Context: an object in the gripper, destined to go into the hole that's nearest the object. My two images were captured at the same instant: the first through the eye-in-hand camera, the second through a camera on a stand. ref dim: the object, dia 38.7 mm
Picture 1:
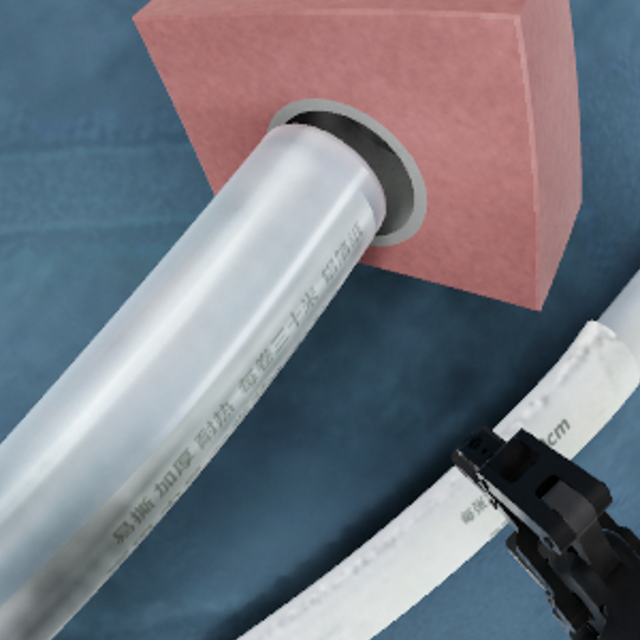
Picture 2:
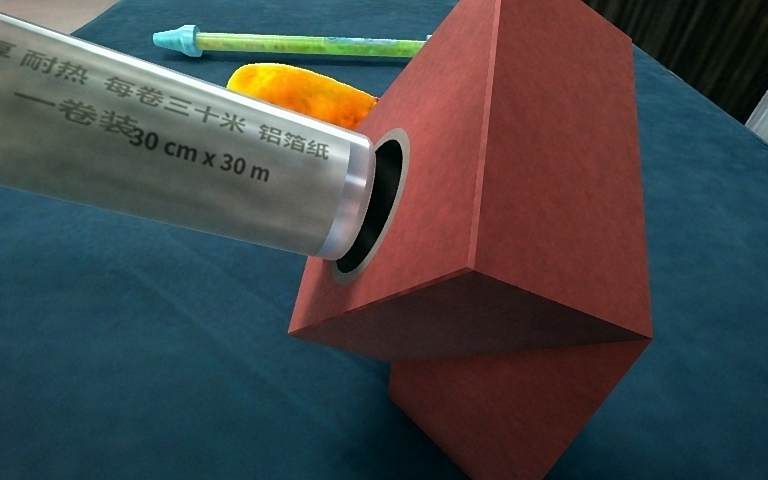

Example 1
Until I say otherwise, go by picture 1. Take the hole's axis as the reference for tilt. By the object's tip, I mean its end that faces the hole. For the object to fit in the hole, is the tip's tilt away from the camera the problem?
No
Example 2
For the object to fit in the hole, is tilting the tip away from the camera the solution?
Yes
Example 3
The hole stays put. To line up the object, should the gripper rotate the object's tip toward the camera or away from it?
Rotate the tip 6° away from the camera.
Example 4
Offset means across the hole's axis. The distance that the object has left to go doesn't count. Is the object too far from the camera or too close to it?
Too far from the camera, by 0.7 mm.
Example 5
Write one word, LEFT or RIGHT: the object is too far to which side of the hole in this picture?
LEFT
